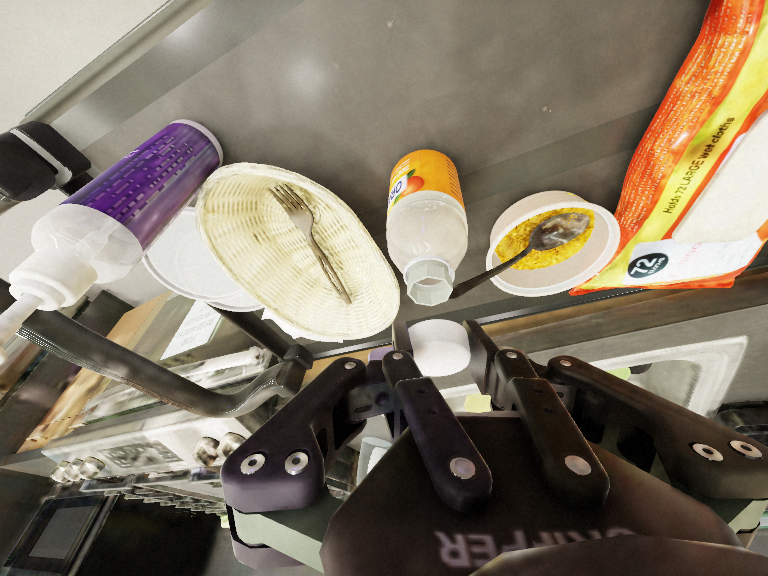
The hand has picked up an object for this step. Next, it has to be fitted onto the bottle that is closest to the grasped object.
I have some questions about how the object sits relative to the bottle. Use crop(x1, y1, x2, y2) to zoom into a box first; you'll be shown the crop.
crop(330, 240, 500, 410)
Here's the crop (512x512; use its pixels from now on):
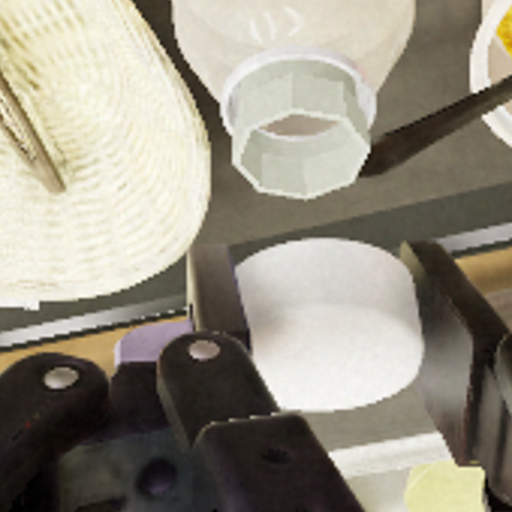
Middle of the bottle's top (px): (301, 156)
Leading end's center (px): (316, 296)
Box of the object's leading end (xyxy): [220, 238, 415, 345]
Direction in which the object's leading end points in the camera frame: [0.04, -0.73, 0.68]
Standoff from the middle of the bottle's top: 38.5 mm
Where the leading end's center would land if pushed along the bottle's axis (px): (303, 138)
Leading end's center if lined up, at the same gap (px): (313, 313)
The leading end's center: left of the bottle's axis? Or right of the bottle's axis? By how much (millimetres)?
Right, 0.9 mm
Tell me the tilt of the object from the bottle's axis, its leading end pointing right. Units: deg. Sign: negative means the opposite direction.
0
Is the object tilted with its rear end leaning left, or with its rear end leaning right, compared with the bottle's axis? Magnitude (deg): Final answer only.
0 deg
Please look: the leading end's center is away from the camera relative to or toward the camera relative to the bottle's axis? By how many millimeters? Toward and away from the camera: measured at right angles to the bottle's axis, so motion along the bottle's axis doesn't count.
Toward, 5.6 mm
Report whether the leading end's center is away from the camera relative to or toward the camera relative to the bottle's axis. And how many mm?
Toward, 5.6 mm
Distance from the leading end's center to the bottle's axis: 5.7 mm
